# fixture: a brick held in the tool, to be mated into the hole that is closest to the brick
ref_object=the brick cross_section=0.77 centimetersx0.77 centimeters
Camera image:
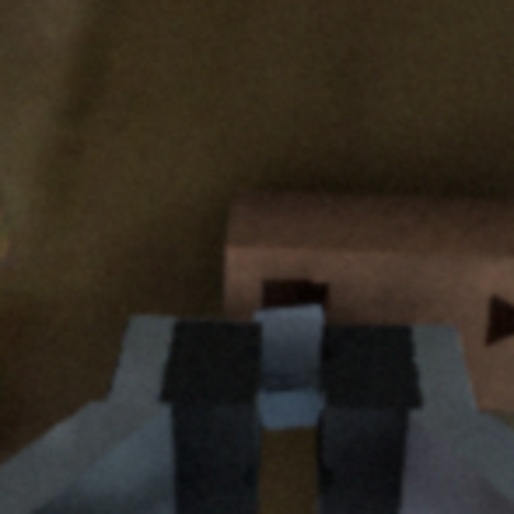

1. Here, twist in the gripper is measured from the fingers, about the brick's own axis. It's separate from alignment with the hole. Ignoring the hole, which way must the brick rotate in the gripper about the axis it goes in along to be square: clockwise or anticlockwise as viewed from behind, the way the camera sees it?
clockwise
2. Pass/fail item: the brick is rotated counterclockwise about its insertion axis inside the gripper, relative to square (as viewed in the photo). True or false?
True
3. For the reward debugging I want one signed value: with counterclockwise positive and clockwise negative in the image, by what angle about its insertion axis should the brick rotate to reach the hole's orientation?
-12.1°
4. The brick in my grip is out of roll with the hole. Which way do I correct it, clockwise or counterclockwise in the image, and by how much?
Clockwise, by 12.1°.
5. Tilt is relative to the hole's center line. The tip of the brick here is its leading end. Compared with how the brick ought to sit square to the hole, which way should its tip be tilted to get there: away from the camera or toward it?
Away from the camera
